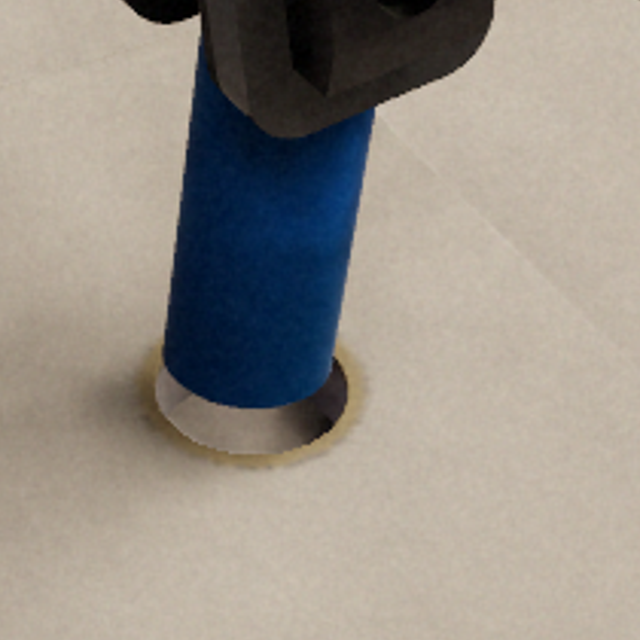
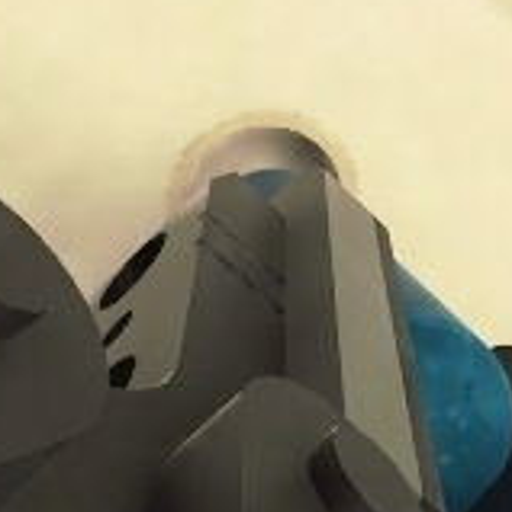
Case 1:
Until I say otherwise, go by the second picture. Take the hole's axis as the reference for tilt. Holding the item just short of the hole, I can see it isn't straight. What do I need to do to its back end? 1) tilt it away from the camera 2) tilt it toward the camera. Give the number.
1

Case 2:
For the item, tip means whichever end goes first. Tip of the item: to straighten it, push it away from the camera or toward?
Toward

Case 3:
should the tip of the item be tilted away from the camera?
no

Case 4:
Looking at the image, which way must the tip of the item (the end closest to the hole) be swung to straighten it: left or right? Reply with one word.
right

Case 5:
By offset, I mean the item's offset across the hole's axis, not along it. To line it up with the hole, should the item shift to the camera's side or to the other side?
the camera's side
